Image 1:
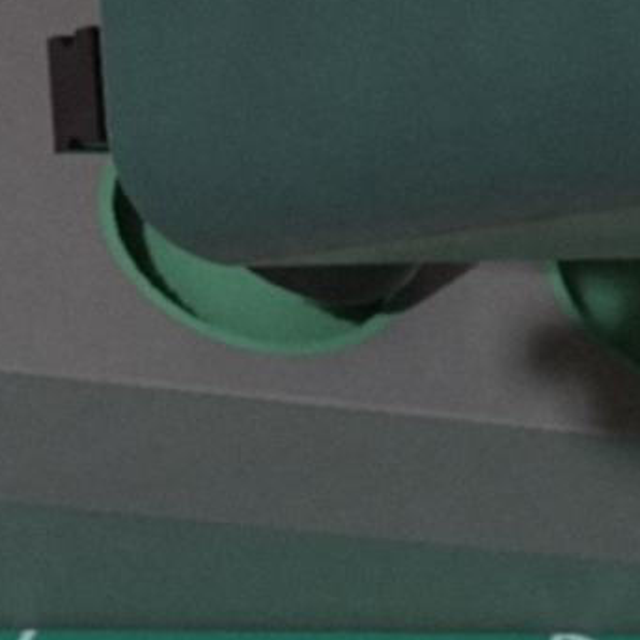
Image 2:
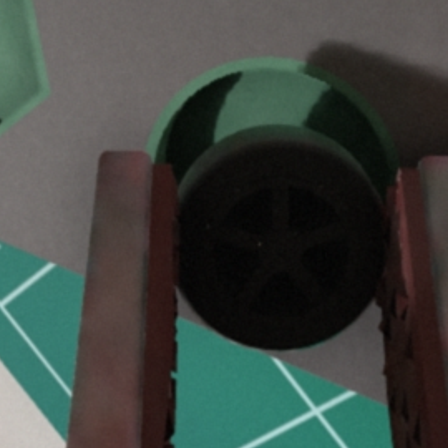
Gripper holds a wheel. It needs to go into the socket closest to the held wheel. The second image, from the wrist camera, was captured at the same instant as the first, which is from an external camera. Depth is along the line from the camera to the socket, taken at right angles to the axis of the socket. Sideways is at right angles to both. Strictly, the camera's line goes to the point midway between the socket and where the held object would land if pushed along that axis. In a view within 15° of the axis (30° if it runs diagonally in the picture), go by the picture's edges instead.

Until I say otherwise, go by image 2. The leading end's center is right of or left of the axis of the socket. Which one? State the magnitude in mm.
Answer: right, 2.4 mm

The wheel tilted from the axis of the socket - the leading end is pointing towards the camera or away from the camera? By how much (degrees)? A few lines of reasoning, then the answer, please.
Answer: Leading end at [274, 224]
10 mm back along its center line: [280, 248]
If it were straight, that would be at [262, 252]
The difference has a component of 10.7 px towards the camera
At about 8.55 px/mm, that's 10.7 / 8.55 = 1.3 mm
Its tail end leans asin(1.3 / 10) = 7° that way, so its leading end points away from the camera
=> away, 7°

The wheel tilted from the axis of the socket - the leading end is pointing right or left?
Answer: left

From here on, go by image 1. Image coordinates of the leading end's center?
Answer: [298, 215]

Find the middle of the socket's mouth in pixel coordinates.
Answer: [259, 224]

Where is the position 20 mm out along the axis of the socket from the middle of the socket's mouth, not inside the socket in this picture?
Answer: [316, 82]

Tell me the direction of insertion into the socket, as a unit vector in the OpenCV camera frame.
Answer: [-0.26, 0.63, 0.73]

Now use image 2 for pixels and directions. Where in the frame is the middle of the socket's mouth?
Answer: [269, 186]

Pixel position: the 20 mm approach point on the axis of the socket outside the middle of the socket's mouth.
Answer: [243, 240]

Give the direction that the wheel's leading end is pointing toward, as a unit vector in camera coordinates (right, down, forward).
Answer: [-0.03, -0.25, 0.97]

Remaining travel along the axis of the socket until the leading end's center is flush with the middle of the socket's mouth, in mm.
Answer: 4.7 mm

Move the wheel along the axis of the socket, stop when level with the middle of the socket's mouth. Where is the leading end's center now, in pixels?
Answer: [279, 212]

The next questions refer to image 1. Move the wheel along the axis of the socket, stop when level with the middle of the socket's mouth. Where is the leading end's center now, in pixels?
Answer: [285, 247]

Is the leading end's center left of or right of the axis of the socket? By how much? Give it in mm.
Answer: right, 3.1 mm
